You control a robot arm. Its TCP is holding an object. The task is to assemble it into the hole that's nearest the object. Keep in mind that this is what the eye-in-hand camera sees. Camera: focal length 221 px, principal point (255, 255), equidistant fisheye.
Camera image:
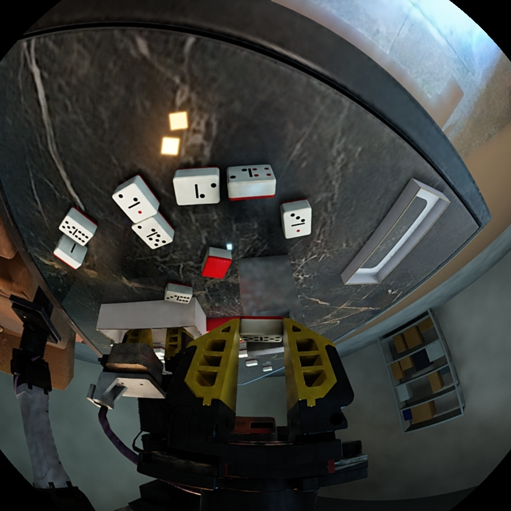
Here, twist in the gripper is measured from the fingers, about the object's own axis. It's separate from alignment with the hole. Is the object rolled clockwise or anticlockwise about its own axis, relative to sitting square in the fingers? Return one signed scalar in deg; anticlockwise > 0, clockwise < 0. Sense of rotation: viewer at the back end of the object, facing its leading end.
-1
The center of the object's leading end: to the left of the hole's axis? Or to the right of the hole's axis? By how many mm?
6.8 mm left
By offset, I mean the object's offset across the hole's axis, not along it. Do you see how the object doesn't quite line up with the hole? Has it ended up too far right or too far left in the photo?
It's ended up too far left.
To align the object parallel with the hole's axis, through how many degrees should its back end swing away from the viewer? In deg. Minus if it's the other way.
+5
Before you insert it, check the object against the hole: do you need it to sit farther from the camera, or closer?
Farther
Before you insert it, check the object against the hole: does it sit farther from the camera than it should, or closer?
Closer
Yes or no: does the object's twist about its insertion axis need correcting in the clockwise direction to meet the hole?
No
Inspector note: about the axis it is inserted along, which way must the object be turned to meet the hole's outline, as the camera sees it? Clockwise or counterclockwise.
counterclockwise
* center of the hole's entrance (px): (273, 320)
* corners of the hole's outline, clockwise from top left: (251, 312), (291, 307), (296, 327), (254, 332)
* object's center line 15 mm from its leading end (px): (261, 328)
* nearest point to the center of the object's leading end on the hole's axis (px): (275, 315)
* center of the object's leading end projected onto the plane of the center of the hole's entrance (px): (261, 337)
